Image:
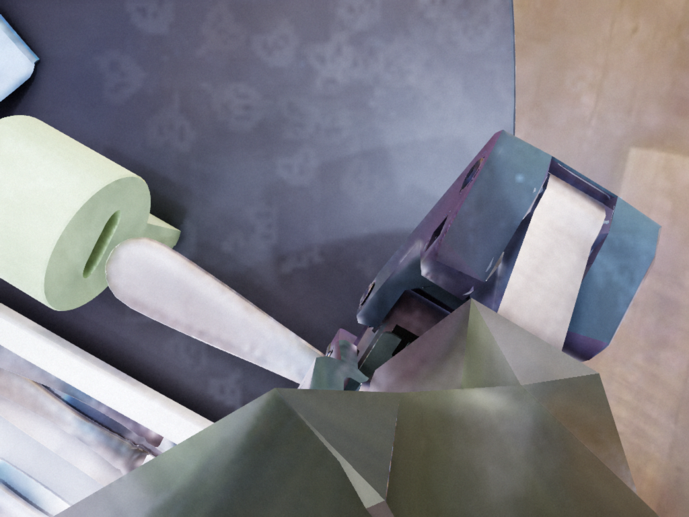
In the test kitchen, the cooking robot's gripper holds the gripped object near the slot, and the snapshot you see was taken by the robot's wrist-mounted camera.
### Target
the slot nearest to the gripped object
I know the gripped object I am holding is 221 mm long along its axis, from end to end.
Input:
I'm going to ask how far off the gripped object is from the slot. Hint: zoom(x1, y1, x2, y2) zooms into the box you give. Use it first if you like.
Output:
zoom(0, 100, 390, 490)
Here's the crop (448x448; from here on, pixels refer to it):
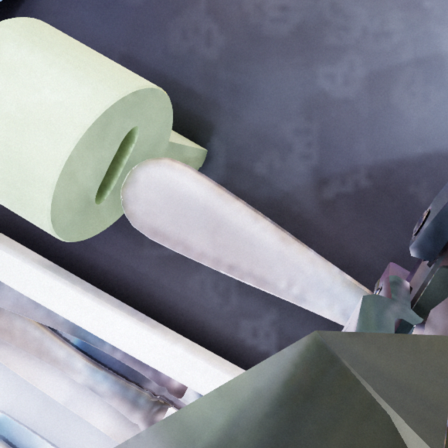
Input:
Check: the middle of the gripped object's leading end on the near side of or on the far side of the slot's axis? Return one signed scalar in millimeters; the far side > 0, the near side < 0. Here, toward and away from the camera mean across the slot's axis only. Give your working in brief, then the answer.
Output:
Leading end at (125, 177), slot at (117, 165)
Gap along the axis ≈ 6.0 mm
Pushed straight in, it lands at (106, 166)
Its miss has a component of 8.8 px to the near side
Scale that way ≈ 1.84 px/mm
Offset = 8.8 / 1.84 = 4.8 mm
Answer: -4.8
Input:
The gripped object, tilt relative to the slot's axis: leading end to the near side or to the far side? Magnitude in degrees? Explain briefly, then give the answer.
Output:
If it were straight, the gripped object would be seen about 65° from end-on
It's seen about 74° from end-on
Its tail end leans 74 - 65 = 9° to the far side, so its leading end points to the near side
Answer: 9° to the near side
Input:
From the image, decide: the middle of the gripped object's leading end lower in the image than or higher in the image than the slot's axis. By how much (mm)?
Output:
1.5 mm lower
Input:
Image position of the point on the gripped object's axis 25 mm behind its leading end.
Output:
(213, 227)
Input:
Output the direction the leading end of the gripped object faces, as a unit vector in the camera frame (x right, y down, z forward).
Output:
[-0.87, -0.50, -0.04]
